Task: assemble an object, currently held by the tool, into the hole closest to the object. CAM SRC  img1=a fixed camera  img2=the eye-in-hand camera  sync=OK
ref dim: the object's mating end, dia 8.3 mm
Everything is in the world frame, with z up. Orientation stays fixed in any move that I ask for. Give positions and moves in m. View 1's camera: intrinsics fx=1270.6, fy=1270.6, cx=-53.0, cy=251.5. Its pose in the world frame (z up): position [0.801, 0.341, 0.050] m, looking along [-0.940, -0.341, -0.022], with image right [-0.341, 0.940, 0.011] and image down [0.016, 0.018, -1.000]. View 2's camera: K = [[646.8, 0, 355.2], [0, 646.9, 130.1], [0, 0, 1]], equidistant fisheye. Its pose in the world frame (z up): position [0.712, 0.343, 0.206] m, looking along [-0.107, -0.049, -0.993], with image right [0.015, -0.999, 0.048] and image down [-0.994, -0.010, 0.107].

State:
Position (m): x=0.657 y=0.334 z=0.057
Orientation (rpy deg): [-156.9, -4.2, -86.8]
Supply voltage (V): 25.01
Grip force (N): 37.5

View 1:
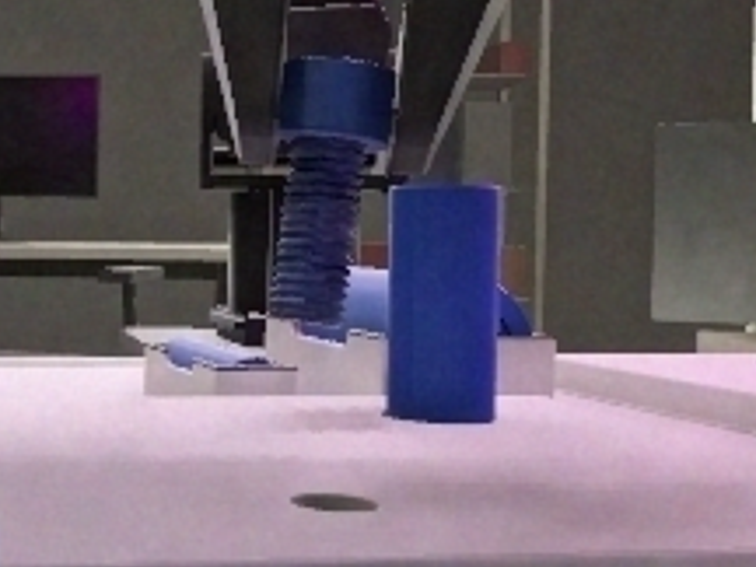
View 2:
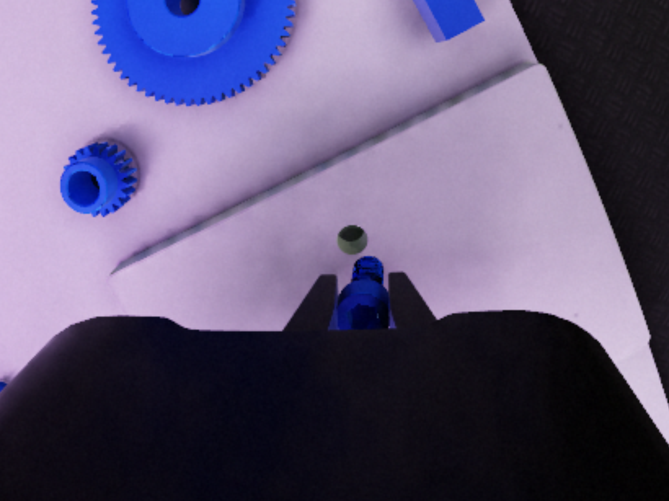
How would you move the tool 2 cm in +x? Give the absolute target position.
x=0.677 y=0.334 z=0.057
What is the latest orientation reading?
[-156.9, -4.2, -86.8]
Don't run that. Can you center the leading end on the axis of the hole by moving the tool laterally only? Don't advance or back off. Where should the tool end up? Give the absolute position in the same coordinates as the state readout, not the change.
x=0.660 y=0.338 z=0.057
